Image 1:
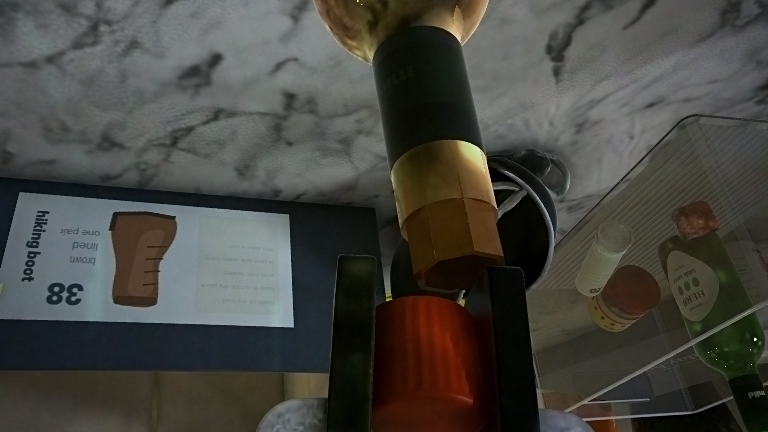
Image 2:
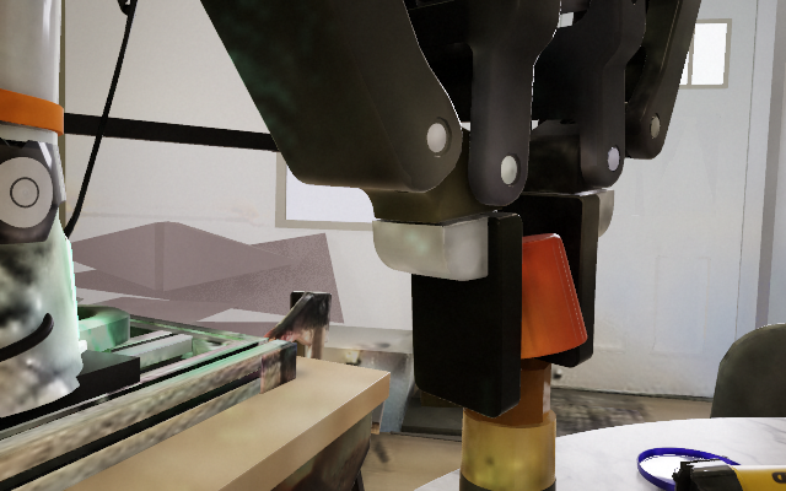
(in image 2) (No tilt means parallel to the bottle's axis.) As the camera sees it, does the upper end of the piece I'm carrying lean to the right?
No
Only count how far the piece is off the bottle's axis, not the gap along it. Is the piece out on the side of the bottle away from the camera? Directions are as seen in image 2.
No
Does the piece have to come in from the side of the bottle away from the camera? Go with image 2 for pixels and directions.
No
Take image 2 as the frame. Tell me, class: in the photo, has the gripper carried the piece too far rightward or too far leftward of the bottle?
It has carried it too far rightward.
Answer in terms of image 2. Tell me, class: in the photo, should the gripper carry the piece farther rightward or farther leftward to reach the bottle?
It should carry it farther leftward.
